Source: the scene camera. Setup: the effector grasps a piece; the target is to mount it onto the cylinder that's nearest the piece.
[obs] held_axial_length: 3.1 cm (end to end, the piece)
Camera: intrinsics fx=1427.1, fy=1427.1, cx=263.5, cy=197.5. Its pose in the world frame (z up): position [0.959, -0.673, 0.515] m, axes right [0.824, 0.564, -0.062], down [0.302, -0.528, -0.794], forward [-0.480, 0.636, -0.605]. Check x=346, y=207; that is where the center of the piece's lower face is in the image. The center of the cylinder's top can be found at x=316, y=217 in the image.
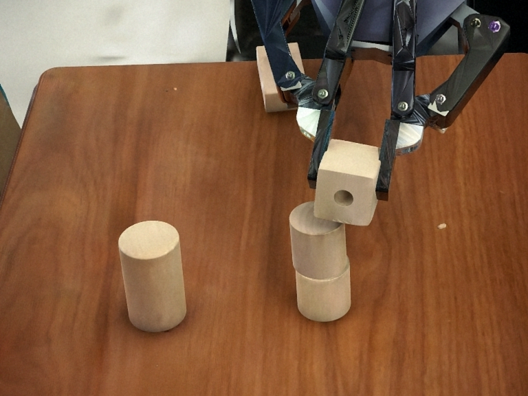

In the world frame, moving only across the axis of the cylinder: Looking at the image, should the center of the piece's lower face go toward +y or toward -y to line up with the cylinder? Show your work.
Move to the right ≈ -15.5 mm, along [0.83, 0.55, 0.00]
Move away from the viewer ≈ 2.7 mm, along [-0.55, 0.83, 0.00]
y: -15.5 × 0.55 + 2.7 × 0.83 = -6.3 mm
So: -y
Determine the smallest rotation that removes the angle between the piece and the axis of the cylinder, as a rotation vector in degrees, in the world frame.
[5, -5, 0]
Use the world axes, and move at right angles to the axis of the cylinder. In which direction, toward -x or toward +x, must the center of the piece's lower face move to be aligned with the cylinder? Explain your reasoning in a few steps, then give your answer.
Move to the right ≈ -15.5 mm, along [0.83, 0.55, 0.00]
Move away from the viewer ≈ 2.7 mm, along [-0.55, 0.83, 0.00]
x: -15.5 × 0.83 + 2.7 × -0.55 = -14.4 mm
So: -x
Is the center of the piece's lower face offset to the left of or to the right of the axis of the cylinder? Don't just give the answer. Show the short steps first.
Leading end at x=346, y=207, cylinder at x=316, y=217
Gap along the axis ≈ 7.7 mm
Pushed straight on, it lands at x=347, y=219
Its miss has a component of 30.2 px to the right
Scale that way ≈ 1.94 px/mm
Offset = 30.2 / 1.94 = 15.6 mm
So: Right
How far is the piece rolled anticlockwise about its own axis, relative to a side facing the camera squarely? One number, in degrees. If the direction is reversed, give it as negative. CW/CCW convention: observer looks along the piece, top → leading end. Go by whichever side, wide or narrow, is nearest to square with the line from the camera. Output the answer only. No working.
-8
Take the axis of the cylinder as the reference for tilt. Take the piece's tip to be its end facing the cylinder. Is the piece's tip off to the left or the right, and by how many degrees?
The left, 6°
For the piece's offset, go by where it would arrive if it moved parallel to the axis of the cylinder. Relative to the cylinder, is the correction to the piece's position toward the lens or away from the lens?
Away from the lens
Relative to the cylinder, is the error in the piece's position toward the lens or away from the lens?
Toward the lens
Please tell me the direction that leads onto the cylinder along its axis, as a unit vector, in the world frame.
[0.00, 0.00, -1.00]
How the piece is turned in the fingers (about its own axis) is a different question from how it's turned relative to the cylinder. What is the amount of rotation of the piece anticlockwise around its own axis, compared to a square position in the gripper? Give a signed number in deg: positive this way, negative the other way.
-3
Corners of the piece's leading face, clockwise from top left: x=325, y=186, x=379, y=196, x=369, y=229, x=312, y=218
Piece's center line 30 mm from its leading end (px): x=351, y=158
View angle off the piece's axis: 54 deg
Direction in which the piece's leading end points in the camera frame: [-0.05, 0.81, 0.59]
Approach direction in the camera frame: [0.06, 0.79, 0.60]
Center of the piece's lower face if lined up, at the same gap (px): x=316, y=205
